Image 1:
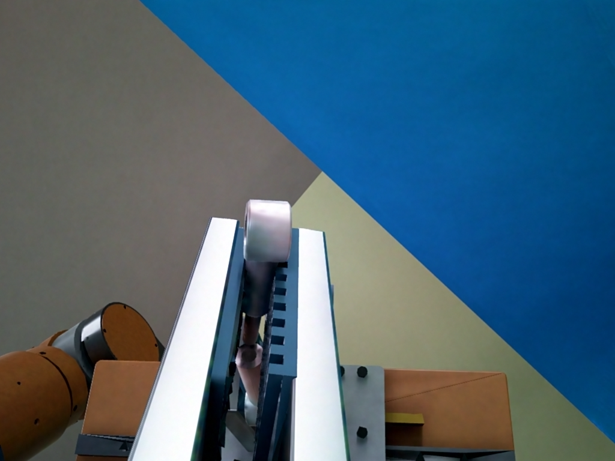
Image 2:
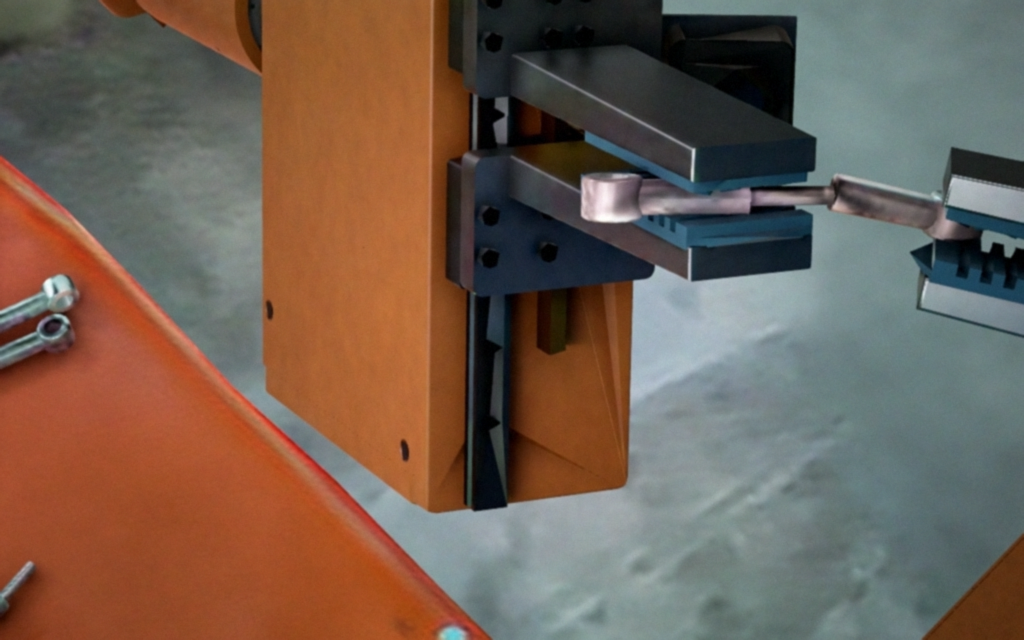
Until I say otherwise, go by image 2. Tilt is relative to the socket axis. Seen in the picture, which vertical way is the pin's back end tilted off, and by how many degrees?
Down, 10.8°

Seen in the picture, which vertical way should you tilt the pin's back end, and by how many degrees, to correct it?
Up, 10.8°

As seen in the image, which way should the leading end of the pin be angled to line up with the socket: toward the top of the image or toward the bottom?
bottom

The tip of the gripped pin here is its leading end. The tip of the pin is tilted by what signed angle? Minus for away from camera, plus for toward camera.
+3.1°

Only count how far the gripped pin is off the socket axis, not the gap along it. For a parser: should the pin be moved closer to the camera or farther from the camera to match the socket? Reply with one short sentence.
It should be moved farther from the camera.

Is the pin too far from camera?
No
